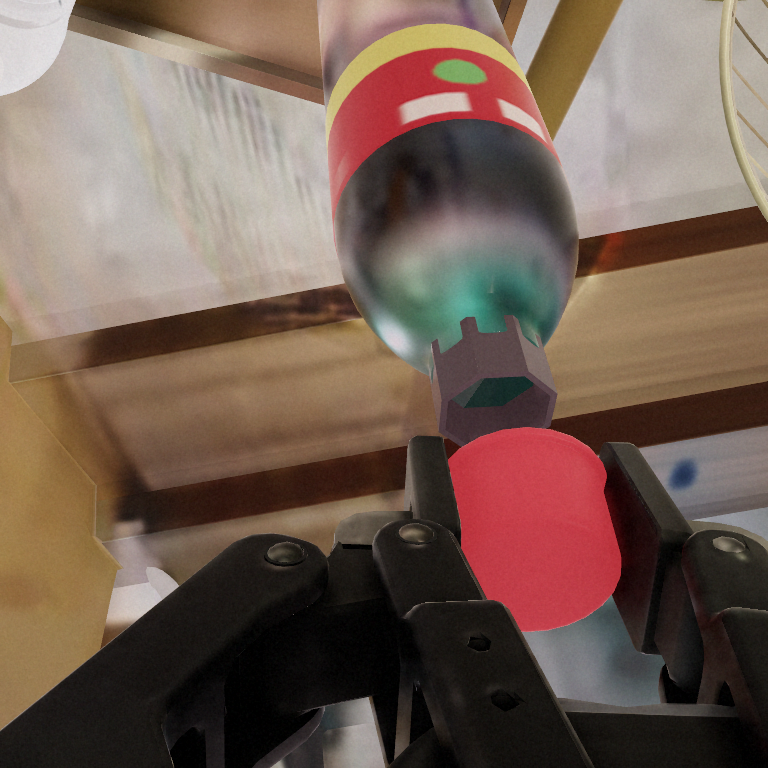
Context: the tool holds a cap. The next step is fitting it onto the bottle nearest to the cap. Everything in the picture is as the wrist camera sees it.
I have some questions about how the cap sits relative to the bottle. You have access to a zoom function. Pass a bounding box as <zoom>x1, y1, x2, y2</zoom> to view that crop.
<zoom>328, 220, 768, 660</zoom>
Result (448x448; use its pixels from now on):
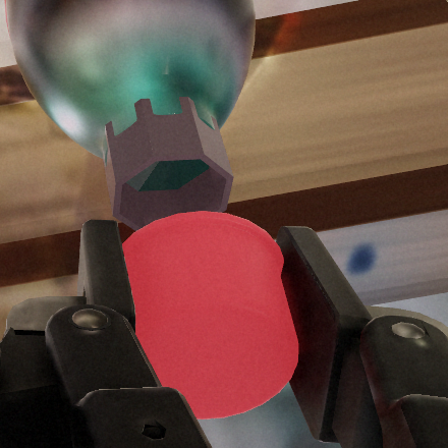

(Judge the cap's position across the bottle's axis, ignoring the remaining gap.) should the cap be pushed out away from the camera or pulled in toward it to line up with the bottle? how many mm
pushed out away from the camera, 3.9 mm

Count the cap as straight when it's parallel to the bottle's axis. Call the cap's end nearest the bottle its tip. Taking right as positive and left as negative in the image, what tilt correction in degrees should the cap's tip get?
-3.5°

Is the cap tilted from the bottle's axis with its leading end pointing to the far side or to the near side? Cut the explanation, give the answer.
far side

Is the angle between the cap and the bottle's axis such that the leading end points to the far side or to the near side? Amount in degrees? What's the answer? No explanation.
9.5° to the far side

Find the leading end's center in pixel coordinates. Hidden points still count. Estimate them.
[195, 278]

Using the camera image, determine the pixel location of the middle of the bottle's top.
[171, 197]

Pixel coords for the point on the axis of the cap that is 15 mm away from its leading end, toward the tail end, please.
[205, 339]

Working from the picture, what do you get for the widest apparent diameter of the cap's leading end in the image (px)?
180

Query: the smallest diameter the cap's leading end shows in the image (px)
128

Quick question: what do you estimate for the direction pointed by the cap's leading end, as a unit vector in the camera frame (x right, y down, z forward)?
[0.01, -0.60, 0.80]

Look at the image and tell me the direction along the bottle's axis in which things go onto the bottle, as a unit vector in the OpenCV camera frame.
[-0.09, -0.71, 0.70]

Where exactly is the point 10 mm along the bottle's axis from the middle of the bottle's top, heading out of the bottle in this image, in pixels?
[181, 234]

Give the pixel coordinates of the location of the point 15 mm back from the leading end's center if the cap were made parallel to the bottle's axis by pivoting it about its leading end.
[212, 347]
